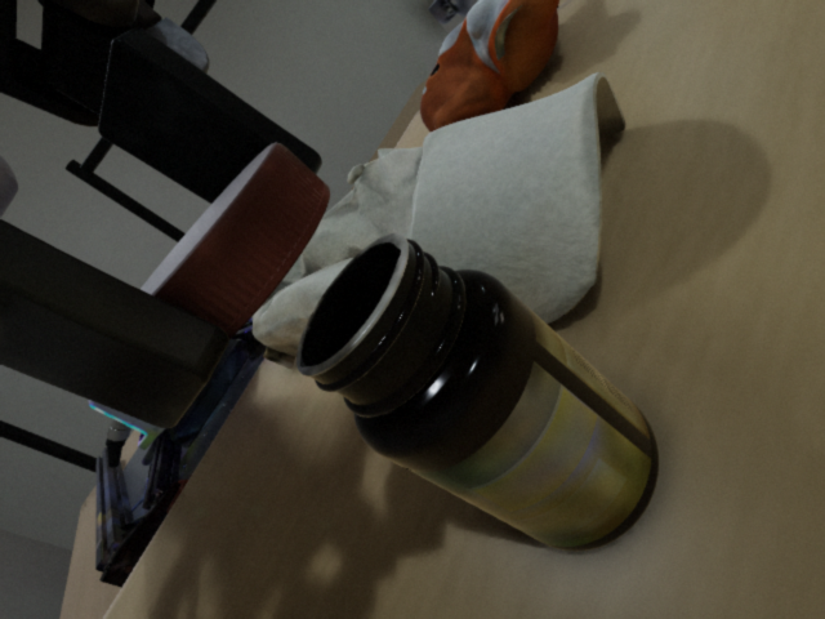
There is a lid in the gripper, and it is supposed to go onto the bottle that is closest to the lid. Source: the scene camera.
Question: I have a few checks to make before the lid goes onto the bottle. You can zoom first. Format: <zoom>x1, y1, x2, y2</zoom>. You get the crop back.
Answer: <zoom>100, 160, 510, 570</zoom>
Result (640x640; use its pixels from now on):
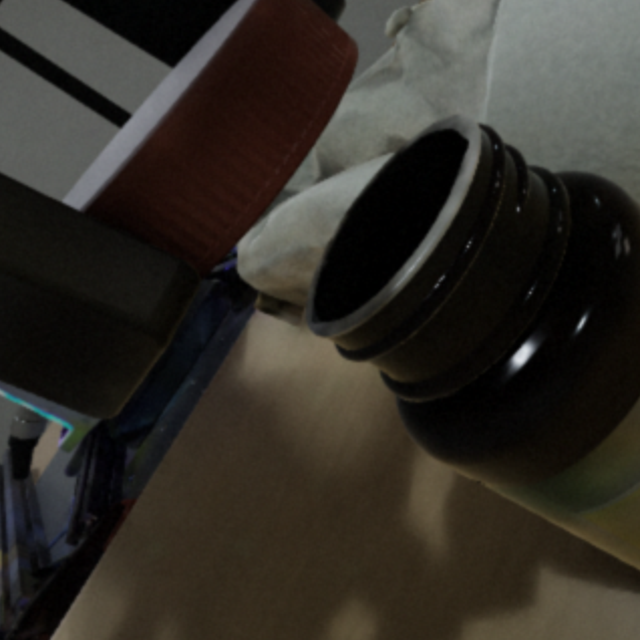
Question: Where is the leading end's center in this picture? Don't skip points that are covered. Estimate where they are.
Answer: (233, 178)
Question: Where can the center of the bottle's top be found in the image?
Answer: (385, 218)
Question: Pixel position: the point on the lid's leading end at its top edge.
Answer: (348, 40)
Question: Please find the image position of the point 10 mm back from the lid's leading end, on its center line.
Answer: (154, 119)
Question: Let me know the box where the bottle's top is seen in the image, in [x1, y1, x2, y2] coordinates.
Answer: [303, 112, 475, 335]
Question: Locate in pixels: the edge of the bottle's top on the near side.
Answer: (431, 244)
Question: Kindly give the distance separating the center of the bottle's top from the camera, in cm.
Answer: 9.4 cm
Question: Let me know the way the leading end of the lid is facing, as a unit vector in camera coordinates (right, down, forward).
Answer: [0.66, 0.58, 0.48]
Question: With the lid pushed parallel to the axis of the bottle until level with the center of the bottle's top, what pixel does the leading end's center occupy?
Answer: (368, 268)
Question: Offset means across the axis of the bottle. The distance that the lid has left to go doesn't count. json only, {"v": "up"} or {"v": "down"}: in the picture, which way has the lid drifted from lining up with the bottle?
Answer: {"v": "down"}
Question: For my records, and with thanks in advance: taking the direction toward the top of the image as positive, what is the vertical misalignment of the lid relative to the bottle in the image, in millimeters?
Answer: -6 mm
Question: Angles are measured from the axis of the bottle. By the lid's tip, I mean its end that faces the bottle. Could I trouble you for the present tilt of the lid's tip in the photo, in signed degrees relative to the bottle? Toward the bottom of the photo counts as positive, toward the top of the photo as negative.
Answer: +3°
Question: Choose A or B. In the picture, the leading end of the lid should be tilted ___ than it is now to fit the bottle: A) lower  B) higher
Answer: B
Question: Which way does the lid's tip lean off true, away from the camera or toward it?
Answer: Away
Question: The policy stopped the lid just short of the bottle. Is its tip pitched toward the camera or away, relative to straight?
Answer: Its tip is pitched away from the camera.
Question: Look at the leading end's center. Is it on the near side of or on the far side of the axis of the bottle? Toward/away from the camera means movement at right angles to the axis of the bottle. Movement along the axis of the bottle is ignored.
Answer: Near side
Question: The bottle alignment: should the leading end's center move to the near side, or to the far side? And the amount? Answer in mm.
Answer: 6 mm to the far side
